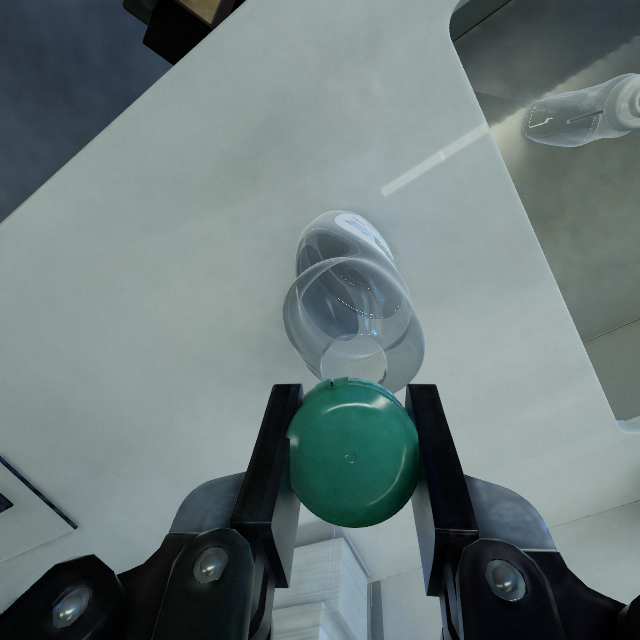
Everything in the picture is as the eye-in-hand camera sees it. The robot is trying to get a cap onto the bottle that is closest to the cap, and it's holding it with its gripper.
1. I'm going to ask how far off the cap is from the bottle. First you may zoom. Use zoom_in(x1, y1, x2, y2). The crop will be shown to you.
zoom_in(190, 280, 520, 610)
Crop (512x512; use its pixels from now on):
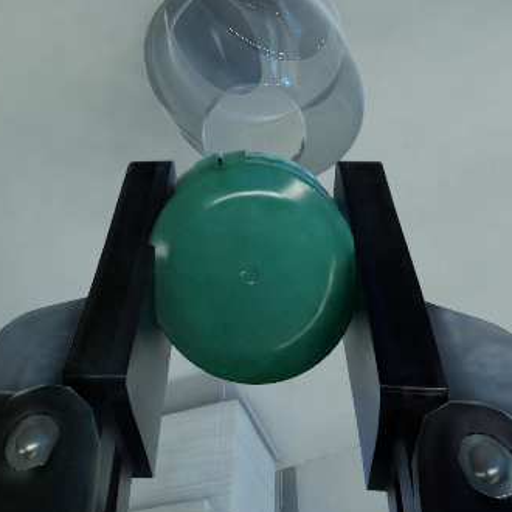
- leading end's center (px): (253, 240)
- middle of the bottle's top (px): (253, 128)
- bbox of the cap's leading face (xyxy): [165, 151, 343, 333]
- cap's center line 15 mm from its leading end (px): (251, 262)
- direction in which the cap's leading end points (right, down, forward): [0.11, 0.11, 0.99]
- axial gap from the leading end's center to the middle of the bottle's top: 38.8 mm
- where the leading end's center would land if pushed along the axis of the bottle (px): (254, 129)
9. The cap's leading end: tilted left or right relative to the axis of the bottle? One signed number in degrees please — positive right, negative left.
+1
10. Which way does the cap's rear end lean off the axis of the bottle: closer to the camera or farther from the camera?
closer
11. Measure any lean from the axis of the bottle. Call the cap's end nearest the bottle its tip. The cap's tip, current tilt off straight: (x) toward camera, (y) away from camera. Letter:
y
